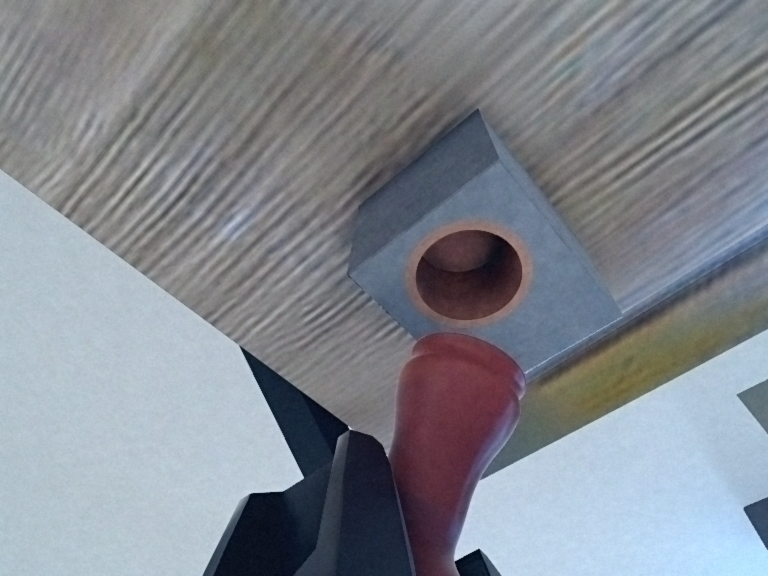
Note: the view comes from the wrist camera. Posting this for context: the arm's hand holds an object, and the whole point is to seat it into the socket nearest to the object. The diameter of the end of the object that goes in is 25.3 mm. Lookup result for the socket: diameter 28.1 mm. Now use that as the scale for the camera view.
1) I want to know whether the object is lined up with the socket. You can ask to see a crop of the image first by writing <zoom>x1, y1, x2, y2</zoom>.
<zoom>310, 136, 750, 576</zoom>
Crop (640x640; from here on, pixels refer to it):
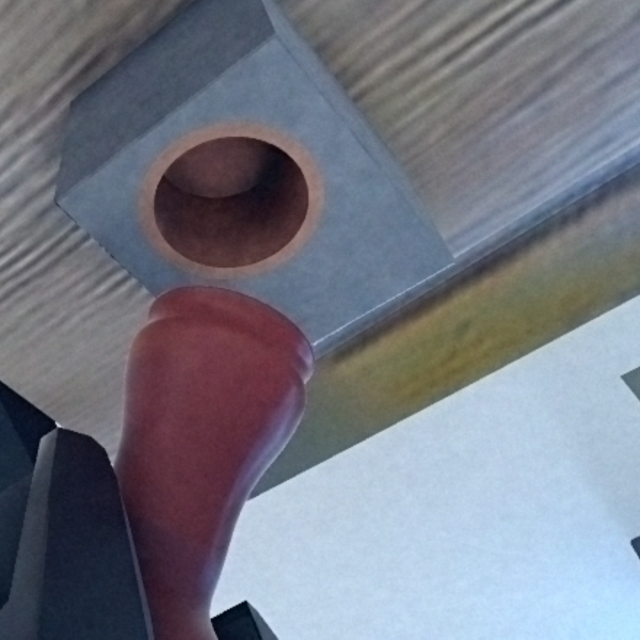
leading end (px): (230, 337)
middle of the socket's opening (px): (230, 205)
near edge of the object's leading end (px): (212, 281)
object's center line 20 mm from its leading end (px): (185, 459)
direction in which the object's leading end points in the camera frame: [0.38, -0.71, 0.60]
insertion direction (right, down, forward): [0.03, -0.54, 0.84]
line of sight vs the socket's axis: 32°
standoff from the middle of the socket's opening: 35.8 mm
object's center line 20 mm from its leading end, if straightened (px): (246, 445)
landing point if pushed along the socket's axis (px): (210, 207)
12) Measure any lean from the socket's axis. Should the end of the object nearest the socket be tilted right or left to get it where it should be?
left
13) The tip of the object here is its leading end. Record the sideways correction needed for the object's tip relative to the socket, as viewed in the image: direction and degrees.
Left, 24°
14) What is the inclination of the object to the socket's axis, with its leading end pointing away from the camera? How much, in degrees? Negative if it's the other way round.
-12
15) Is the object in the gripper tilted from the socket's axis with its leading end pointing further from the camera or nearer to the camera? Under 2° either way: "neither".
nearer
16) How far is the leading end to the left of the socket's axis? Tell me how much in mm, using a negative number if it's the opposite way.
3.6
